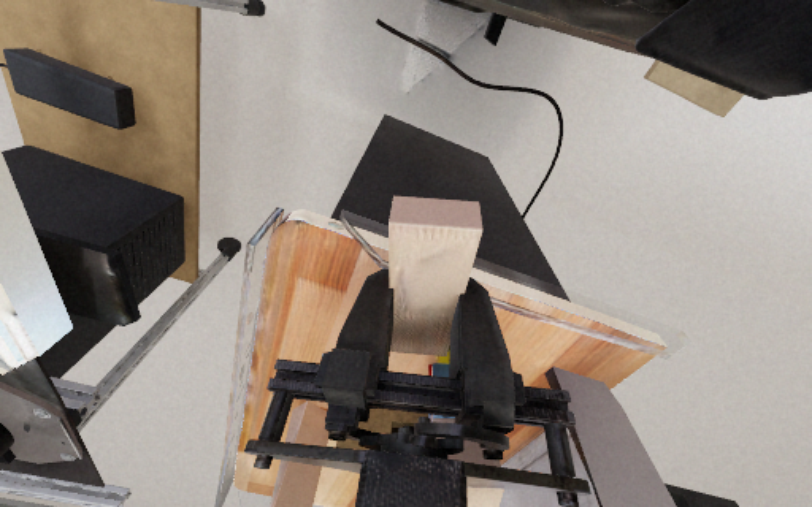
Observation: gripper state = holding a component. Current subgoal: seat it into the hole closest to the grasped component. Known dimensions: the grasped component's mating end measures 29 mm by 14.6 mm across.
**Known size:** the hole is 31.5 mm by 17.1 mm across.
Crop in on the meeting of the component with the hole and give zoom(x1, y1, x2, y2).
zoom(230, 157, 580, 507)
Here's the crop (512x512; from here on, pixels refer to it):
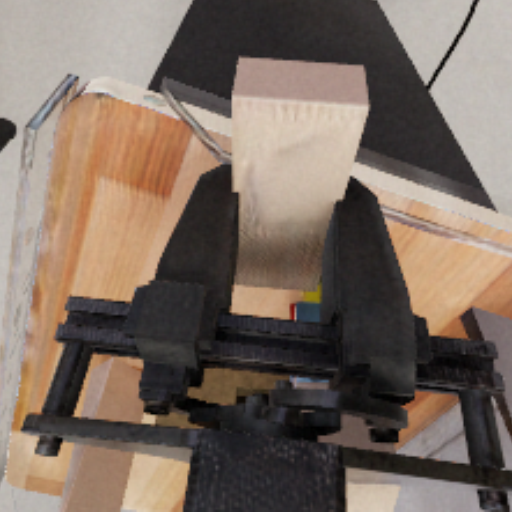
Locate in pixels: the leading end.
[276, 271]
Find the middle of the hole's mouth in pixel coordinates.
[267, 408]
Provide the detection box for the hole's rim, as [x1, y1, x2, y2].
[232, 387, 301, 431]
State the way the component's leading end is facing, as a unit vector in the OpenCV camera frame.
[-0.02, 0.68, 0.73]
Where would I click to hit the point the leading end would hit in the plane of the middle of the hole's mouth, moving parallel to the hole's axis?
[268, 360]
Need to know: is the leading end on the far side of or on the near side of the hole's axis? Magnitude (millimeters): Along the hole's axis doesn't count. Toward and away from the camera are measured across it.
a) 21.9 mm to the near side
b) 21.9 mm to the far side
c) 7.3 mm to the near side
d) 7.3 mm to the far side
b
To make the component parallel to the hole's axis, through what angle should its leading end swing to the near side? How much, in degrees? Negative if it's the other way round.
1
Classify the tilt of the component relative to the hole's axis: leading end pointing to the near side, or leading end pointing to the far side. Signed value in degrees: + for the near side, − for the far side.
-1
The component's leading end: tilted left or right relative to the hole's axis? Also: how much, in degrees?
1 deg left
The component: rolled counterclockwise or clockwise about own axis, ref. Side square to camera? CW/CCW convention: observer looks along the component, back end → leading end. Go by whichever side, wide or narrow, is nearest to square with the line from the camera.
Counterclockwise
